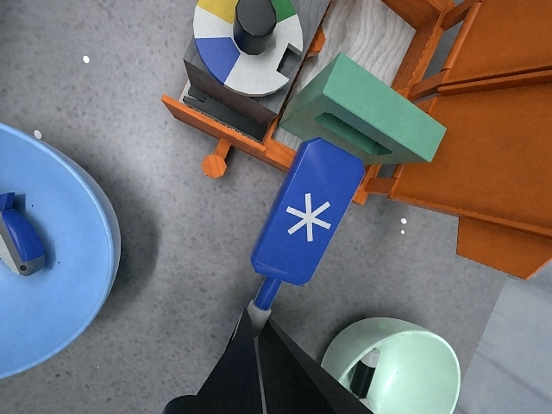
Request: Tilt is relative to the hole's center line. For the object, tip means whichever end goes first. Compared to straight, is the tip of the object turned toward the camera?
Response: Yes
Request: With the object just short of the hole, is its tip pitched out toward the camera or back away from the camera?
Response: Out toward the camera
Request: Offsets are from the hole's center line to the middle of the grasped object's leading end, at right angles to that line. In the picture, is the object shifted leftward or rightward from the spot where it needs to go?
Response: It's shifted leftward.
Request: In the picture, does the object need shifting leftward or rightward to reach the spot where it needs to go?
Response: It needs shifting rightward.
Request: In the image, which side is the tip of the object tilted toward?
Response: Right
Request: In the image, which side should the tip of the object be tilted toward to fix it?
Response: Left
